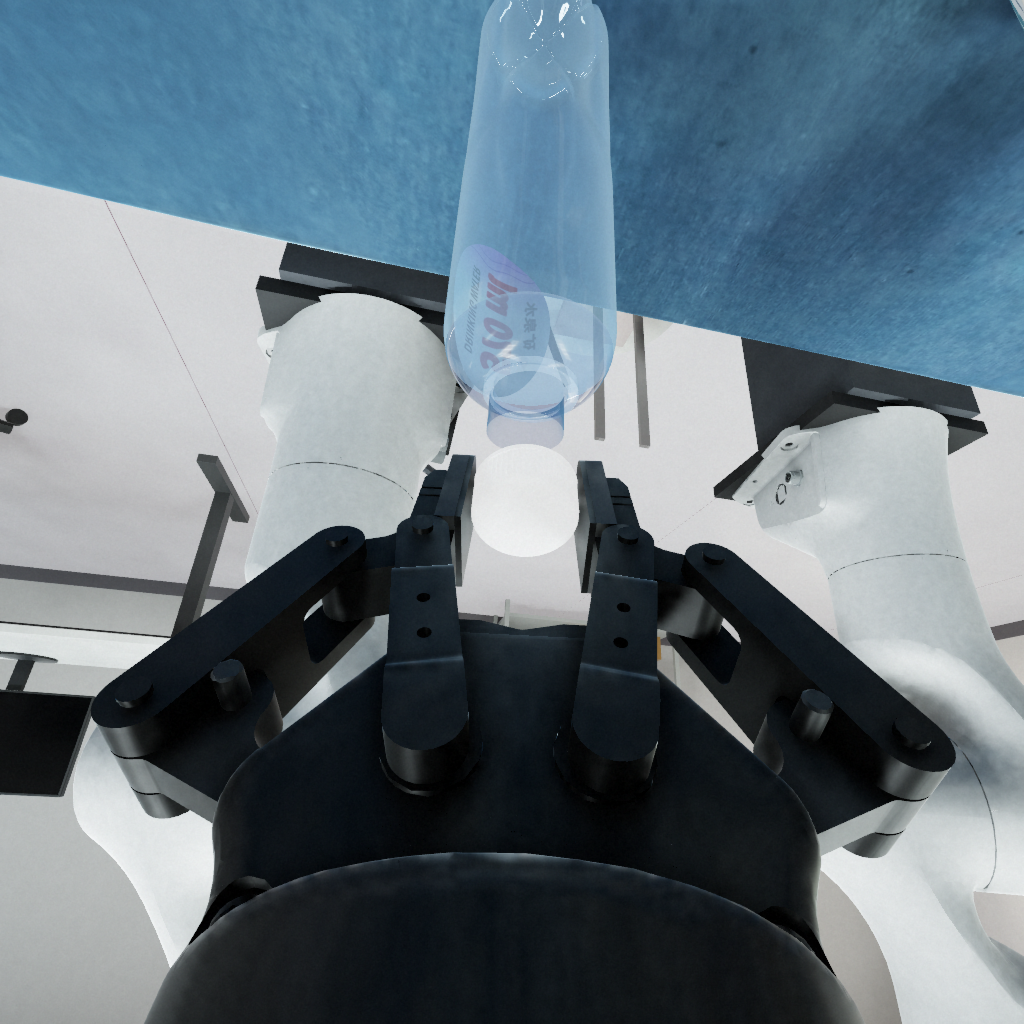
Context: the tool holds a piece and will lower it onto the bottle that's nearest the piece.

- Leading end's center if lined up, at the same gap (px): (526, 487)
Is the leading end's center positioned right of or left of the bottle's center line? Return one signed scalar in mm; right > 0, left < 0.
-0.2
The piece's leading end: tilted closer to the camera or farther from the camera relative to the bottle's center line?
Farther
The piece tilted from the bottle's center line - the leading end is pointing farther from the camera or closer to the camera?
Farther
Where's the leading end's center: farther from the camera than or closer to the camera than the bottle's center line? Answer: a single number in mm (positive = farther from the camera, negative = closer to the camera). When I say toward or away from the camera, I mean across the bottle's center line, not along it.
0.5
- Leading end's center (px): (525, 488)
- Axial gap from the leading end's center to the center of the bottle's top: 34.0 mm
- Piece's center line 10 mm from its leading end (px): (525, 508)
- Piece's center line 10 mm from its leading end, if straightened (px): (524, 518)
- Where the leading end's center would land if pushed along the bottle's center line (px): (529, 396)
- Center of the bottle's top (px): (530, 396)
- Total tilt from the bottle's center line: 26 degrees
